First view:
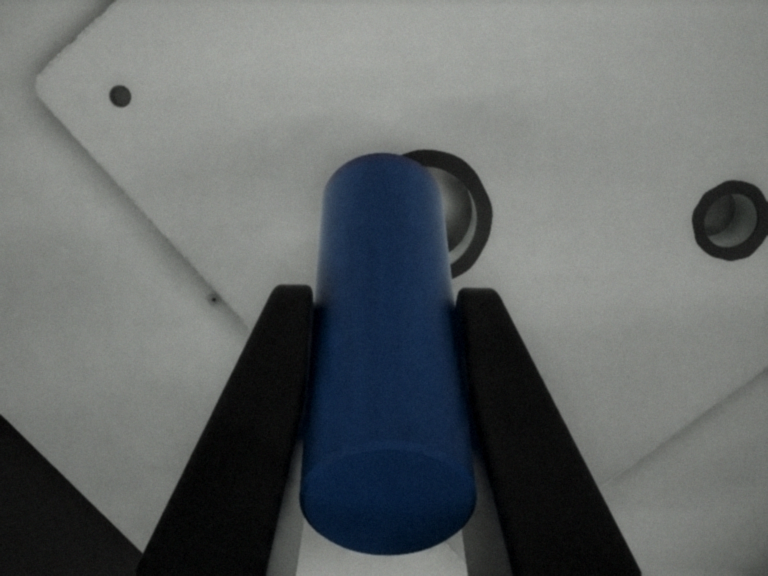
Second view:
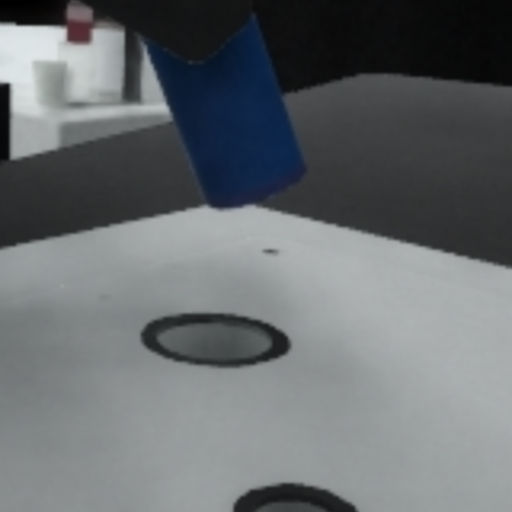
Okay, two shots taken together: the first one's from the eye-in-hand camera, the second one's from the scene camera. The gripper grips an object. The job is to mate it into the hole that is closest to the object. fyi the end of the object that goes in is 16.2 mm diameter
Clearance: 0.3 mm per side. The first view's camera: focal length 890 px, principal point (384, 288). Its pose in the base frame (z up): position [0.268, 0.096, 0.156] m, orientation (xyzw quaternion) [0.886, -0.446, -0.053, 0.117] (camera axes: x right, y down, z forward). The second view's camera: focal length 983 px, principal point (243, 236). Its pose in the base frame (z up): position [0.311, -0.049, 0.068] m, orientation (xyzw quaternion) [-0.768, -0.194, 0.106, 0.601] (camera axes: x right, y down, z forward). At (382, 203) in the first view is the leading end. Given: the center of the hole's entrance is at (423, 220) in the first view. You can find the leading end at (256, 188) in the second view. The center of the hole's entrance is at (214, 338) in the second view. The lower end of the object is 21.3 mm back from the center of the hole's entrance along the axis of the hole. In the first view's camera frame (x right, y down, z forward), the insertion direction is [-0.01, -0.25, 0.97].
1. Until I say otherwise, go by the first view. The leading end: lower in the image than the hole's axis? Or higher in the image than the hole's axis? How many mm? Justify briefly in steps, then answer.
Leading end at (382, 203), hole at (423, 220)
Gap along the axis ≈ 21.3 mm
Pushed straight in, it lands at (381, 181)
Its miss has a component of 38.9 px toward the top of the picture
Scale that way ≈ 6.27 px/mm
Offset = 38.9 / 6.27 = 6.2 mm
Answer: higher, 6.2 mm
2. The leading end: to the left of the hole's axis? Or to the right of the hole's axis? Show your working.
Leading end at (382, 203), hole at (423, 220)
Gap along the axis ≈ 21.3 mm
Pushed straight in, it lands at (381, 181)
Its miss has a component of 42.4 px to the left
Scale that way ≈ 6.32 px/mm
Offset = 42.4 / 6.32 = 6.7 mm
Answer: left
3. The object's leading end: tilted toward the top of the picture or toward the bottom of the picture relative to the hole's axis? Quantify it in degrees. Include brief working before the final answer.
Leading end at (382, 203)
30 mm back along its center line: (384, 354)
If it were straight, that would be at (384, 251)
The difference has a component of 109.3 px toward the bottom of the picture
At about 9.19 px/mm, that's 109.3 / 9.19 = 11.9 mm
Its back end leans asin(11.9 / 30) = 23° that way, so its leading end points toward the top of the picture
Answer: up, 23 degrees
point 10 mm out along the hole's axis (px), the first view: (426, 232)
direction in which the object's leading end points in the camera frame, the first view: [-0.01, -0.62, 0.79]
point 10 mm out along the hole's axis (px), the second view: (218, 273)
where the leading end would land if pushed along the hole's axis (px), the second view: (246, 322)
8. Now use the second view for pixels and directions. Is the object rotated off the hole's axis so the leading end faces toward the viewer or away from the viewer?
away
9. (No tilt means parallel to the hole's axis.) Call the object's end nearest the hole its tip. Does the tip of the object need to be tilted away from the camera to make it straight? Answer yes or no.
no
